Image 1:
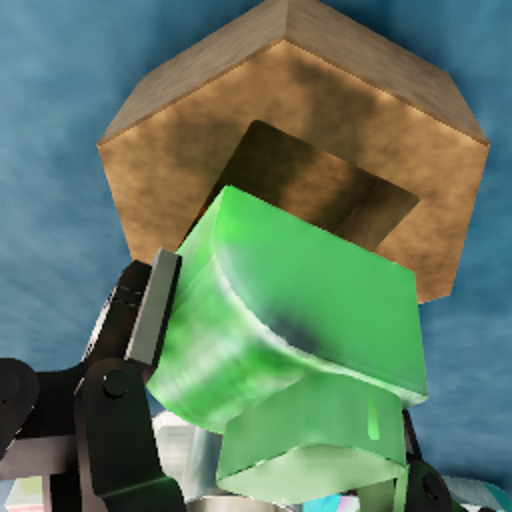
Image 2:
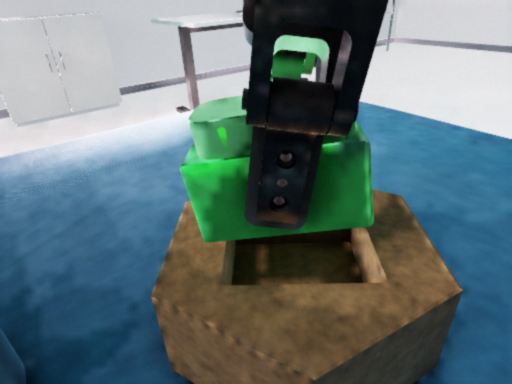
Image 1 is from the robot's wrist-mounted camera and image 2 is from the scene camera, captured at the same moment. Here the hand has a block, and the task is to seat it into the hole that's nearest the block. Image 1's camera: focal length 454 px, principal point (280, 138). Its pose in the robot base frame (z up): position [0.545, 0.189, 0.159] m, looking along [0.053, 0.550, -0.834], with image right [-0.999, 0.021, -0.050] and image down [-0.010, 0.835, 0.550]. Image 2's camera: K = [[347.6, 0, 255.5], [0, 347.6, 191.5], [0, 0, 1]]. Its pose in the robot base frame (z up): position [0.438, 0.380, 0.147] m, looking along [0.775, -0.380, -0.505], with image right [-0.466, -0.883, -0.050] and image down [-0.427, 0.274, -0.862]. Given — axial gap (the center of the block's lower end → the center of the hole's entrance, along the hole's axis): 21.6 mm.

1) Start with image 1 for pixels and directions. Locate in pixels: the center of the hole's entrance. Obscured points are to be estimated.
(290, 227)
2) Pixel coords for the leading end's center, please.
(269, 281)
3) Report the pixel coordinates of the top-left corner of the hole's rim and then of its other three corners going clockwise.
(254, 117), (423, 198), (317, 308), (174, 253)
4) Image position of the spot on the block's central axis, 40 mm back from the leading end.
(249, 420)
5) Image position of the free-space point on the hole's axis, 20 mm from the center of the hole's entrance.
(288, 272)
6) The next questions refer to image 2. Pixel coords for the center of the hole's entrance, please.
(296, 236)
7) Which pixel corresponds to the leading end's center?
(285, 194)
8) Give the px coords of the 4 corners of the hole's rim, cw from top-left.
(231, 203), (354, 200), (388, 282), (218, 285)
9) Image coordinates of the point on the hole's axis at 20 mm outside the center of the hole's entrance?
(297, 201)
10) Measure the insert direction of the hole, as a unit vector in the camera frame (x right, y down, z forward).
[0.05, 0.86, 0.51]
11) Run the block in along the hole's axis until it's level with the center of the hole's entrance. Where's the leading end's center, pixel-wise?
(285, 231)
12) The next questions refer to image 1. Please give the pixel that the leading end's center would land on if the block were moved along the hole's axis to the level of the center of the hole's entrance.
(273, 232)
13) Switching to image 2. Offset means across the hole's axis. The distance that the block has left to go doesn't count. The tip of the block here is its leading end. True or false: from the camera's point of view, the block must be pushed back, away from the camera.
False
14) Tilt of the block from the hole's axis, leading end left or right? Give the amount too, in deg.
Right, 8°
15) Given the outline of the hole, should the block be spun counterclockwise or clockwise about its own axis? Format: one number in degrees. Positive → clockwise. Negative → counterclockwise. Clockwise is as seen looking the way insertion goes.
-3
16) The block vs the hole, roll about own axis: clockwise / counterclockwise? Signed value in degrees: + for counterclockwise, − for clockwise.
-3
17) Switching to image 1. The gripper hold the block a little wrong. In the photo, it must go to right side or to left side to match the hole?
Right side
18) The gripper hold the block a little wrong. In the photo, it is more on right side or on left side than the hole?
Left side
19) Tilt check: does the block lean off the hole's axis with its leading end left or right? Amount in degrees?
Right, 3°
